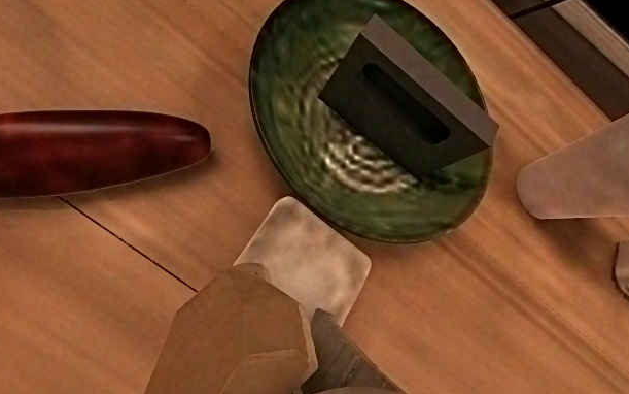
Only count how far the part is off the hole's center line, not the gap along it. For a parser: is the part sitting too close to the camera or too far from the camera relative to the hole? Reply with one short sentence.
It is too far from the camera.
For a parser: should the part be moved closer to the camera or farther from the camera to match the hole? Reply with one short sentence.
It should be moved closer to the camera.
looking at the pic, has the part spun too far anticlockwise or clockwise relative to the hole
clockwise
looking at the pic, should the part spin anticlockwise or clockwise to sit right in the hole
anticlockwise
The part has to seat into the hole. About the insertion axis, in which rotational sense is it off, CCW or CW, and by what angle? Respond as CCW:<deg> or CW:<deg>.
CW:5
